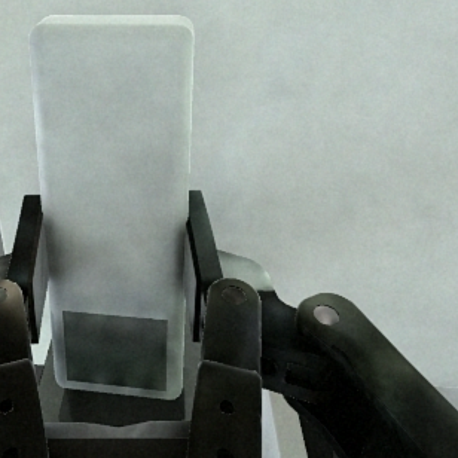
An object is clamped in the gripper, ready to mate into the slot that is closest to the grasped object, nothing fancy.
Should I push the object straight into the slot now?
Not yet. Swing the object's tail end 5° to the left, pivoting on its leading end. Shift the object 1.7 mm nearer to the camera. Then slide it straight in.
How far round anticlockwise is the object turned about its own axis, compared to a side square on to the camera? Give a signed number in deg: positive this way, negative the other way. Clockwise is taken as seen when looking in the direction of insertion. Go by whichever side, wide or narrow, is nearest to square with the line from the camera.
-8
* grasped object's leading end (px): [119, 376]
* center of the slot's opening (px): [122, 404]
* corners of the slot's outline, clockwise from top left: [67, 377], [185, 382], [185, 434], [55, 427]
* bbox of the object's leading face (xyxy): [56, 351, 180, 404]
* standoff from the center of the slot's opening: 10.9 mm
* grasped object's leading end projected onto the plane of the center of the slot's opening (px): [122, 399]
